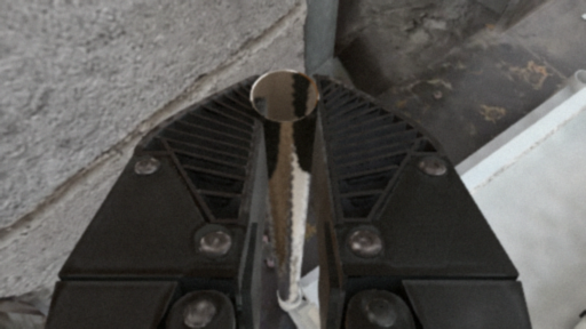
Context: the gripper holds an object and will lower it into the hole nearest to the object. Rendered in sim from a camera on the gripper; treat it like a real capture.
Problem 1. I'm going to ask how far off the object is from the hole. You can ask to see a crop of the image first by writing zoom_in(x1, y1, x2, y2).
zoom_in(230, 209, 350, 329)
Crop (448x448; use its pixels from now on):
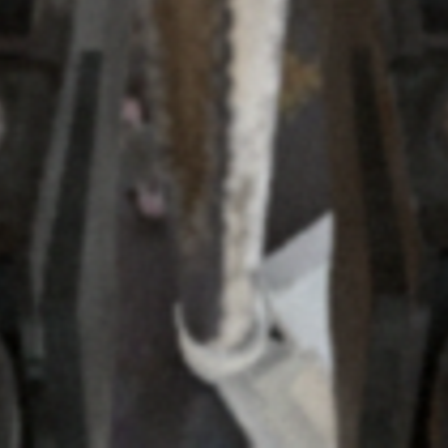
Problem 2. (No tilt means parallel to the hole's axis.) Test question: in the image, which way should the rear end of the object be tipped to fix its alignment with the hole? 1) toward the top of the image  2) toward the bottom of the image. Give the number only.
2
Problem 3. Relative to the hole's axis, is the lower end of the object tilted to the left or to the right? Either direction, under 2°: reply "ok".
ok
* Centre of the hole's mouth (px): (225, 310)
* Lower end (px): (217, 310)
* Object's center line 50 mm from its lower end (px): (216, 255)
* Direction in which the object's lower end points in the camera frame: [-0.01, 0.49, 0.87]
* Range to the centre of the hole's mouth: 30.3 cm
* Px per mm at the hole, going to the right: 4.8
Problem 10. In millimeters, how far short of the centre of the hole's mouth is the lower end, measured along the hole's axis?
Hard to tell when looking along the axis: roughly 0 to 16 mm. A look from the side would settle it.
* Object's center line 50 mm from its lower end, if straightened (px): (218, 272)
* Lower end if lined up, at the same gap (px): (225, 308)
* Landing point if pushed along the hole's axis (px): (217, 312)
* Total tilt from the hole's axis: 3°
